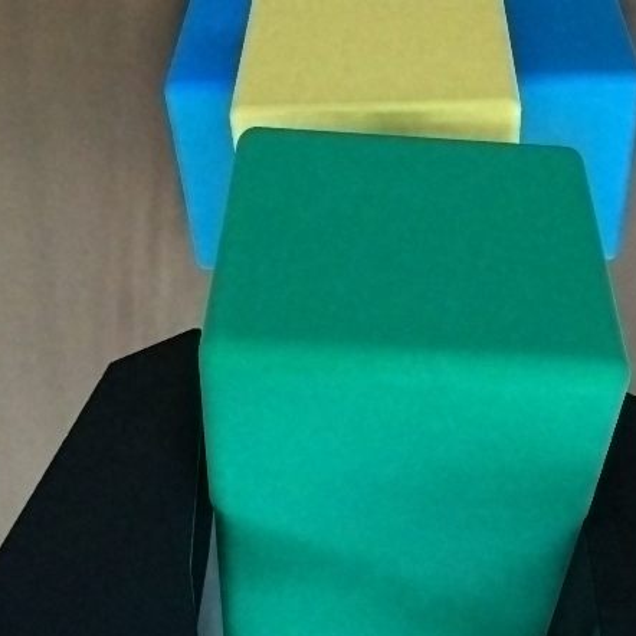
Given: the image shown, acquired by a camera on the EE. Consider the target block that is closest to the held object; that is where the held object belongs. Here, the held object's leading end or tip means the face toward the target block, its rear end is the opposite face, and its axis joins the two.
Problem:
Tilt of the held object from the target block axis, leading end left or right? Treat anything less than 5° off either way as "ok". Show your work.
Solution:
Leading end at (389, 382)
20 mm back along its center line: (388, 531)
If it were straight, that would be at (389, 530)
The difference has a component of 0.6 px left
At about 10.7 px/mm, that's 0.6 / 10.7 = 0.1 mm
Its rear end leans asin(0.1 / 20) = 0° that way
Answer: ok
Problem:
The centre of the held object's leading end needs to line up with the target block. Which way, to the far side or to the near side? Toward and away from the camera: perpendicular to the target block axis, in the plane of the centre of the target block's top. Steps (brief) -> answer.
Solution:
Leading end at (389, 382), target block at (385, 343)
Gap along the axis ≈ 12.7 mm
Pushed straight on, it lands at (389, 306)
Its miss has a component of 37.0 px to the near side
Scale that way ≈ 6.55 px/mm
Offset = 37.0 / 6.55 = 5.6 mm
Answer: far side
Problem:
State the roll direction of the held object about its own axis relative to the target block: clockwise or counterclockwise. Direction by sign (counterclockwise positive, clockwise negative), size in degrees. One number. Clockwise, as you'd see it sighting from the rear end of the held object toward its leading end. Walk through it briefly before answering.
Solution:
Across its leading end, its midline runs from (247, 375) to (529, 389)
Matched to the target block, that would run from (248, 385) to (530, 379)
So it's rolled about 6° clockwise
Answer: -6
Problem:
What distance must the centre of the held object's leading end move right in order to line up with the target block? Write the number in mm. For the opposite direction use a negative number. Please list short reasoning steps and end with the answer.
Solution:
Leading end at (389, 382), target block at (385, 343)
Gap along the axis ≈ 12.7 mm
Pushed straight on, it lands at (389, 306)
Its miss has a component of 3.8 px right
Scale that way ≈ 8.59 px/mm
Offset = 3.8 / 8.59 = 0.4 mm
Answer: -0.4
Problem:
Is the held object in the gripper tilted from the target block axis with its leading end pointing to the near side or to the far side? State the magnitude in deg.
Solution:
1° to the near side
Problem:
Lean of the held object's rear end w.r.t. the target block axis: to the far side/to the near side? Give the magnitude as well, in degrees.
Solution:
1° to the far side
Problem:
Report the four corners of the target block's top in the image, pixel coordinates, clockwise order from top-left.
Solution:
(223, 109), (525, 101), (500, 509), (286, 514)
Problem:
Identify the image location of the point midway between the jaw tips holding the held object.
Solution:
(389, 460)
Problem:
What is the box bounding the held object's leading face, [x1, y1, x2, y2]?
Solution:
[238, 117, 585, 560]
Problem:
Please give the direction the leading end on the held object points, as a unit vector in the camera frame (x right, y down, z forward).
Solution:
[-0.01, -0.72, 0.70]
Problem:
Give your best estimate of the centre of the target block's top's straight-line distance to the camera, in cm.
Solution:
12.9 cm
